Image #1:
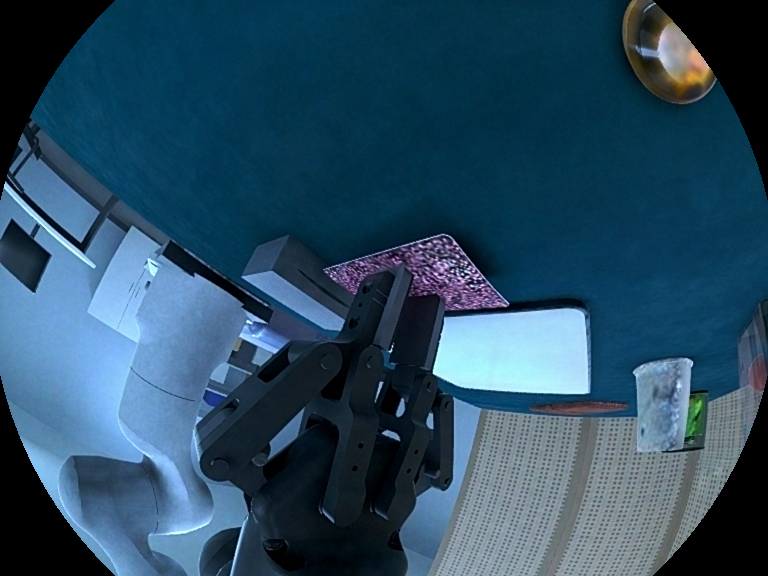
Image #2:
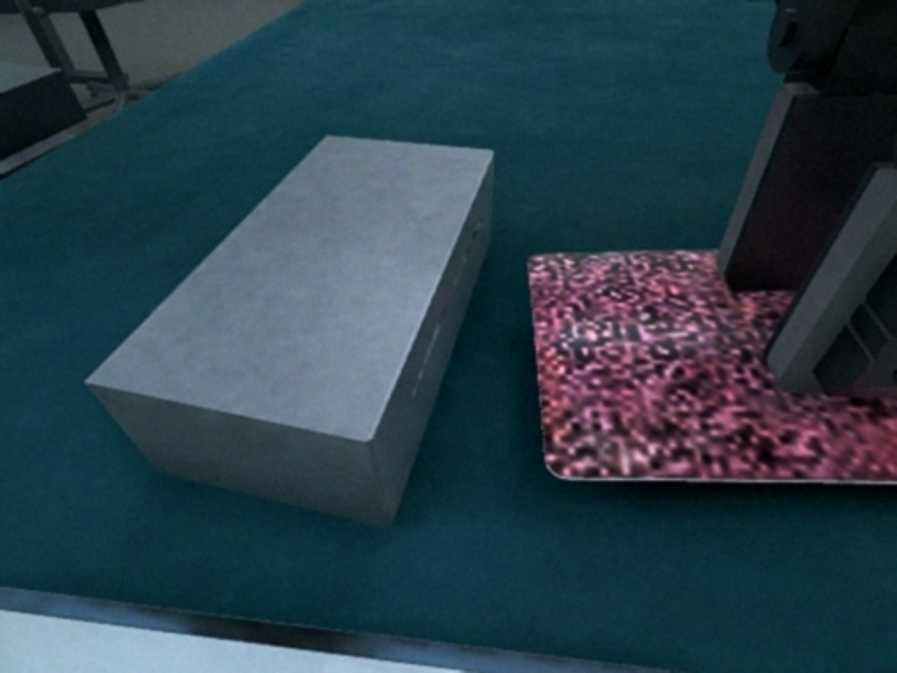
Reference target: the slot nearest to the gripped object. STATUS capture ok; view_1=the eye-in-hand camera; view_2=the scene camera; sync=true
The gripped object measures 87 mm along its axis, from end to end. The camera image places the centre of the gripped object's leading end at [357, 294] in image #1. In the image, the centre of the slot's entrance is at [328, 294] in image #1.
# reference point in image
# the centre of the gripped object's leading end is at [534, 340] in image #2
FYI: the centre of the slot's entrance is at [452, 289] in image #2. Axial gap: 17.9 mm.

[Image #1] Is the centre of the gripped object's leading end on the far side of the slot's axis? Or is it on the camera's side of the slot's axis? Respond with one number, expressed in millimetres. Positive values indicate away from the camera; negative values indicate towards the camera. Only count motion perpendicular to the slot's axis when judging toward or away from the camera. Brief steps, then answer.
Image #1: leading end at [357, 294], slot at [328, 294]
Image #2: leading end at [534, 340], slot at [452, 289]
Let g be the gap along the axis, d the offset away from image #1's camera, and s the offset downward in image #1
s ≈ 1.0 mm
In image #1 it looks 17.7 mm out along the axis: 0.66 g + 0.75 d = 17.7
In image #2 it looks 16.8 mm out along the axis: 0.98 g - 0.07 d - 0.19 s = 16.8
Solving: g = 17.9 mm, d = 7.9 mm
Final answer: 7.9

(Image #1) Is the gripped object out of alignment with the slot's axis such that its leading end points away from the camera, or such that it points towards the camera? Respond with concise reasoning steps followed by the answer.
Leading end at [357, 294]
50 mm back along its center line: [417, 286]
If it were straight, that would be at [428, 292]
The difference has a component of 9.2 px towards the camera
At about 0.96 px/mm, that's 9.2 / 0.96 = 9.6 mm
Its rear end leans asin(9.6 / 50) = 11° that way, so its leading end points away from the camera
Final answer: away

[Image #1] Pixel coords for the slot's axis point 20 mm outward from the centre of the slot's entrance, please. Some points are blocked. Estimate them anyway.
[350, 293]

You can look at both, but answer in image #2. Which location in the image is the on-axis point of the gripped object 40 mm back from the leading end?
[757, 337]

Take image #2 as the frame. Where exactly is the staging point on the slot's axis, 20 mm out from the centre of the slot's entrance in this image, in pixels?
[552, 304]

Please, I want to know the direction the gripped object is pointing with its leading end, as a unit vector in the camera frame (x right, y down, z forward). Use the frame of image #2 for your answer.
[-1.00, 0.01, 0.09]

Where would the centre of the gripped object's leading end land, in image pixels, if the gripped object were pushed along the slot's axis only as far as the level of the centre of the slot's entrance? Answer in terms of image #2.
[443, 325]

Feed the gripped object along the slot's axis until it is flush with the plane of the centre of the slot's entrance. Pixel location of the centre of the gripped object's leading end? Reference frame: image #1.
[337, 295]
